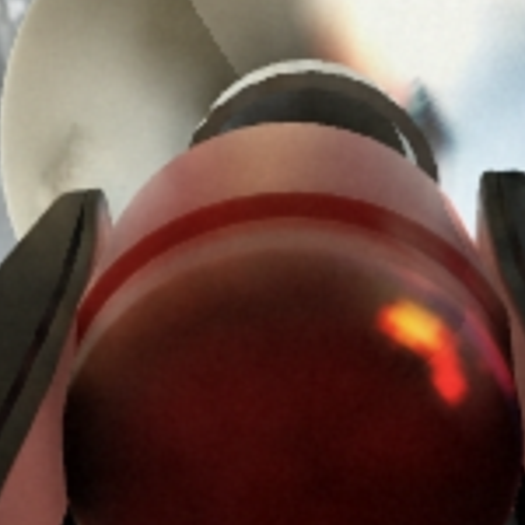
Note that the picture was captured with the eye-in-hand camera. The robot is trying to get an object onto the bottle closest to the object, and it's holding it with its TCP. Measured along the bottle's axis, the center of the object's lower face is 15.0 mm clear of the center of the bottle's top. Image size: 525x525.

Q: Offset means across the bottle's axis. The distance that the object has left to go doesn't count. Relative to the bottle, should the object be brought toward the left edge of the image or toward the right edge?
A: It should be brought toward the right edge.
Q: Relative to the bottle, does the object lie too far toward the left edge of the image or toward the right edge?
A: It lies too far toward the left edge.
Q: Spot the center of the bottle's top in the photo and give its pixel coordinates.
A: (308, 201)
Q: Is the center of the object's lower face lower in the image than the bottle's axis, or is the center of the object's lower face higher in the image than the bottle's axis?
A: Lower
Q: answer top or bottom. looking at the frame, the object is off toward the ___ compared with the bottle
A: bottom
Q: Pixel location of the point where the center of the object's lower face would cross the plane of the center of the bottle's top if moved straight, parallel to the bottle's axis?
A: (289, 260)
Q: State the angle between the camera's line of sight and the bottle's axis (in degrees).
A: 9 degrees
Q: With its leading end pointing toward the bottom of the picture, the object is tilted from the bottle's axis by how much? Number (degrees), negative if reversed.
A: -6
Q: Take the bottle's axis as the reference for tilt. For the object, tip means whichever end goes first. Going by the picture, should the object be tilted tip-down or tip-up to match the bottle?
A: tip-down
